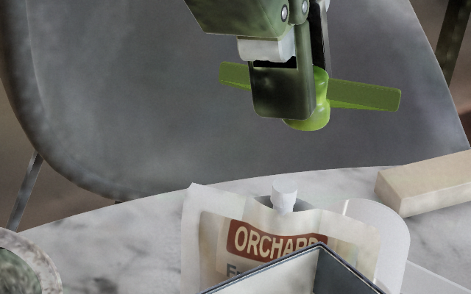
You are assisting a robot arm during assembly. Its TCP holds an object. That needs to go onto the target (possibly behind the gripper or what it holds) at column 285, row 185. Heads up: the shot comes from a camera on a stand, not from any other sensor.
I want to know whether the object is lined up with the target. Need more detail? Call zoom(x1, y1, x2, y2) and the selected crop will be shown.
zoom(210, 80, 370, 240)
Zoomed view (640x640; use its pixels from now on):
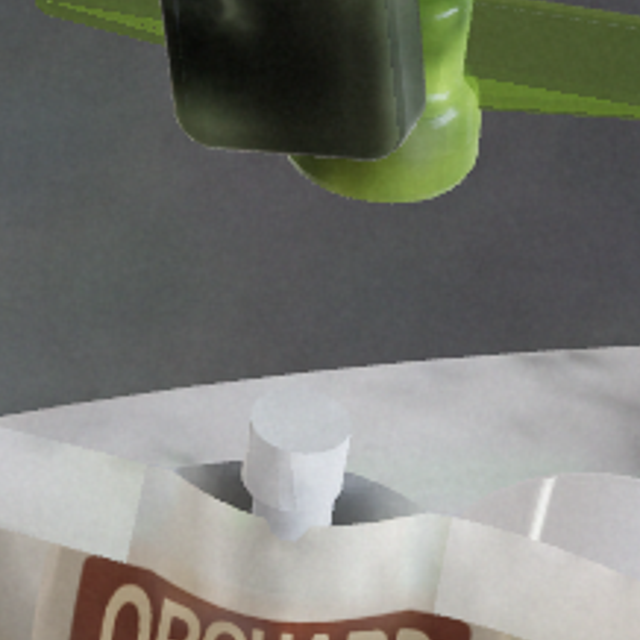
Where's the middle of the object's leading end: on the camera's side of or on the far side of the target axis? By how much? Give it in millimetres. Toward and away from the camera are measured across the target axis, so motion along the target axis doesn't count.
2.5 mm to the camera's side
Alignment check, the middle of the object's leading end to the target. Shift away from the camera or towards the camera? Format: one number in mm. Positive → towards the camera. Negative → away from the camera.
-2.5
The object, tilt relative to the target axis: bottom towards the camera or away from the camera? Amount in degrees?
3° towards
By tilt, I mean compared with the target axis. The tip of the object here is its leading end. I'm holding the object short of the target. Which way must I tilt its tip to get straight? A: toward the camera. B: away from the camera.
B
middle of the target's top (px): (301, 420)
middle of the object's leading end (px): (374, 163)
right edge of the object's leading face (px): (468, 176)
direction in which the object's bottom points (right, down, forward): [-0.09, 0.81, 0.57]
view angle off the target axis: 50°
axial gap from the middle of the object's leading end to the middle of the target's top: 33.8 mm
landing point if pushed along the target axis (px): (328, 442)
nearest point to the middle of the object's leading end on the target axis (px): (345, 141)
